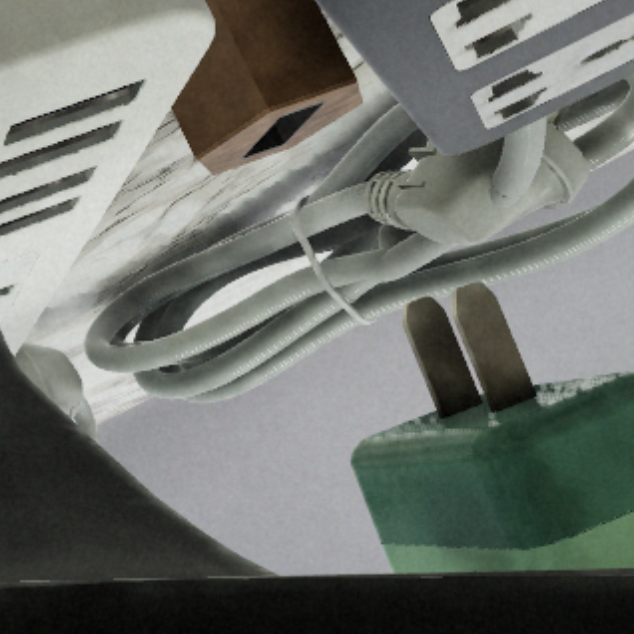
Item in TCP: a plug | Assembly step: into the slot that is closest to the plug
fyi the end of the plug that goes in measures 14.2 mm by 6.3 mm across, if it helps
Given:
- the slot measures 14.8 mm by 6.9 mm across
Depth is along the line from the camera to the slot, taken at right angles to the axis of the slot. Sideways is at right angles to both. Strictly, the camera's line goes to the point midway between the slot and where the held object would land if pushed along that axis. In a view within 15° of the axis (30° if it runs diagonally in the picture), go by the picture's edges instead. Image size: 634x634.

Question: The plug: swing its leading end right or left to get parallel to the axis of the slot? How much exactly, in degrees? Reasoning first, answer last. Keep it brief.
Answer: Leading end at (440, 292)
30 mm back along its center line: (529, 511)
If it were straight, that would be at (551, 507)
The difference has a component of 21.6 px left
At about 8.11 px/mm, that's 21.6 / 8.11 = 2.7 mm
Its tail end leans asin(2.7 / 30) = 5° that way, so its leading end points right
Answer: left, 5 degrees

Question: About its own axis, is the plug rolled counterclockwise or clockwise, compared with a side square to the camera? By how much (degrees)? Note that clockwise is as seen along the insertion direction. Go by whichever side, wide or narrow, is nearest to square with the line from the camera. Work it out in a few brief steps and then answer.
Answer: Across its leading end, its midline runs from (423, 298) to (456, 286)
Square to the camera, that would run from (420, 299) to (459, 285)
So it's rolled about 31° clockwise
Answer: clockwise, 31 degrees

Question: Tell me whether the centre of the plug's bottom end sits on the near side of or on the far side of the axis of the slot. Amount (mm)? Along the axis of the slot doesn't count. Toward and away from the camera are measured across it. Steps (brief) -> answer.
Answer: Leading end at (440, 292), slot at (282, 131)
Gap along the axis ≈ 28.1 mm
Pushed straight in, it lands at (344, 108)
Its miss has a component of 7.2 px to the far side
Scale that way ≈ 1.54 px/mm
Offset = 7.2 / 1.54 = 4.7 mm
Answer: far side, 4.7 mm

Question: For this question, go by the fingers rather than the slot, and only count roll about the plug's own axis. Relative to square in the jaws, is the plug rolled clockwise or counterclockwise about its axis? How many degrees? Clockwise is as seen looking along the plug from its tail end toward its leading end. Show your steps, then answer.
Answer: Across its leading end, its midline runs from (423, 298) to (456, 286)
Square in the fingers, that would run from (423, 298) to (457, 286)
So it's rolled about 1° clockwise
Answer: clockwise, 1 degree

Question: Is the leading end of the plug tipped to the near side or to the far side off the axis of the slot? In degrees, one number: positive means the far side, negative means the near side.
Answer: -6

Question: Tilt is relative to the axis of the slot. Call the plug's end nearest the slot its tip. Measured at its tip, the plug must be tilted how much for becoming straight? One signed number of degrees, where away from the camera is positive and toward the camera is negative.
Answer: +6°

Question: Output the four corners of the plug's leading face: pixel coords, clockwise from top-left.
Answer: (397, 306), (429, 294), (485, 277), (451, 290)

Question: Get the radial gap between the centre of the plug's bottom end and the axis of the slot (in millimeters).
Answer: 9.9 mm
